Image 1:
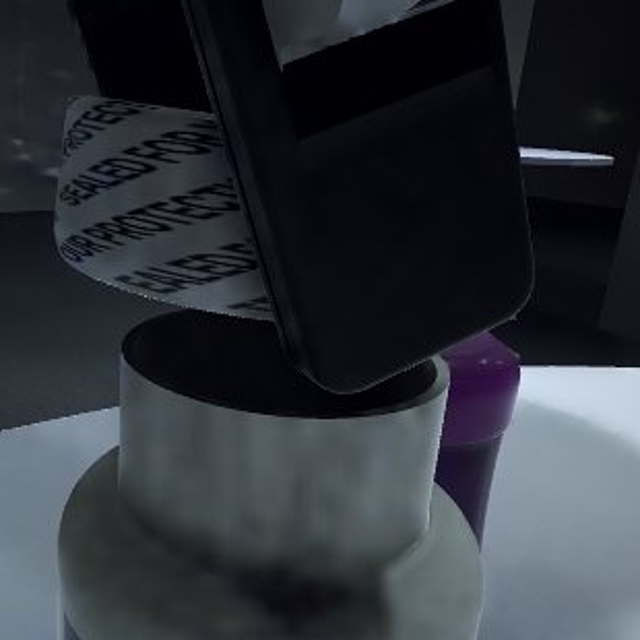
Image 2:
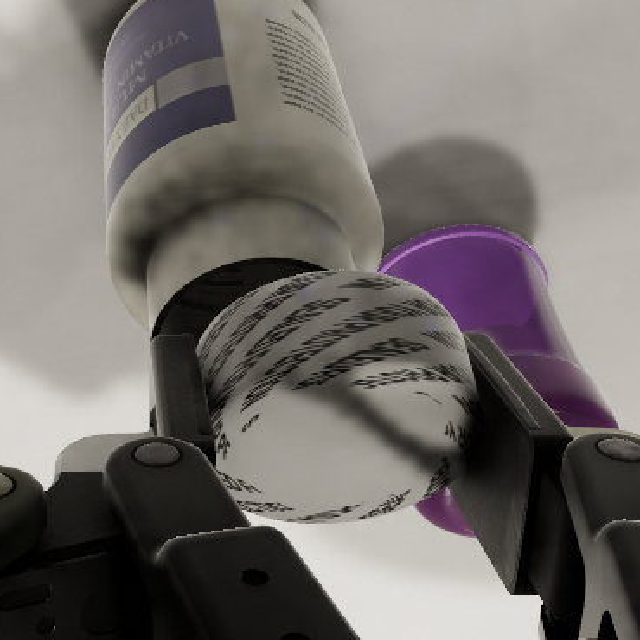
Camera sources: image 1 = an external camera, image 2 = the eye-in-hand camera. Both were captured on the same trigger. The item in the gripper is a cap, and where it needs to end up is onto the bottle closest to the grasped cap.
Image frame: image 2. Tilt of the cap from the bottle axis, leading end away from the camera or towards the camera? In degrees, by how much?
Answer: Towards, 6°
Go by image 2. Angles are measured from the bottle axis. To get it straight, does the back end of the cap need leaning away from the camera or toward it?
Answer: Toward the camera
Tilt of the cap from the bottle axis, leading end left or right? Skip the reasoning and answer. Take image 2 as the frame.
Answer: Right
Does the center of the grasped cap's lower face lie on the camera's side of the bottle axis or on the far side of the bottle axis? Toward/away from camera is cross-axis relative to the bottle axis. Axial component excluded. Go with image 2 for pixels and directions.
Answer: Camera's side
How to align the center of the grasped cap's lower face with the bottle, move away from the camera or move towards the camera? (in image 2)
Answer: Away
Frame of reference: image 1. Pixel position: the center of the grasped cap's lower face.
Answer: (231, 271)
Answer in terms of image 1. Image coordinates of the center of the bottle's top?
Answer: (281, 349)
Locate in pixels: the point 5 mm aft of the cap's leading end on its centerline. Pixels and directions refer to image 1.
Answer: (239, 227)
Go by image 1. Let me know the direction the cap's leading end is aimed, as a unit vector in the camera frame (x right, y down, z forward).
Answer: [-0.15, 0.95, 0.26]
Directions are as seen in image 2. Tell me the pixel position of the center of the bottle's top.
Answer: (260, 341)
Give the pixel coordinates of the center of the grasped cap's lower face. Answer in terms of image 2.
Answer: (324, 358)
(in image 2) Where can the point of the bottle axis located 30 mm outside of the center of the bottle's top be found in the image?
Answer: (286, 500)
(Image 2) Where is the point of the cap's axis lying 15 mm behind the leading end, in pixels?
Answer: (338, 443)
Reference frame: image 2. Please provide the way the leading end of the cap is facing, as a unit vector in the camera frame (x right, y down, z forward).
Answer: [-0.03, -0.72, 0.69]
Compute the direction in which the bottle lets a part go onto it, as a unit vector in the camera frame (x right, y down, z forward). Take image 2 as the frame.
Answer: [-0.04, -0.65, 0.76]
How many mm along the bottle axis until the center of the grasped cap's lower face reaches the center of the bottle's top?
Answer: 6.5 mm
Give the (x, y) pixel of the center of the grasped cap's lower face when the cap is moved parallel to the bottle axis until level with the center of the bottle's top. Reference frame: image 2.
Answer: (317, 328)
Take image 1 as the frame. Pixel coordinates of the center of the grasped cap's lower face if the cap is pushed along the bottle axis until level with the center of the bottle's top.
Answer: (228, 326)
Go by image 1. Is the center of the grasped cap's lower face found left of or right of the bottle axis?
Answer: Left
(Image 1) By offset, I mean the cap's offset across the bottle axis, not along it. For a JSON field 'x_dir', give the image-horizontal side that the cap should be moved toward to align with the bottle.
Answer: right
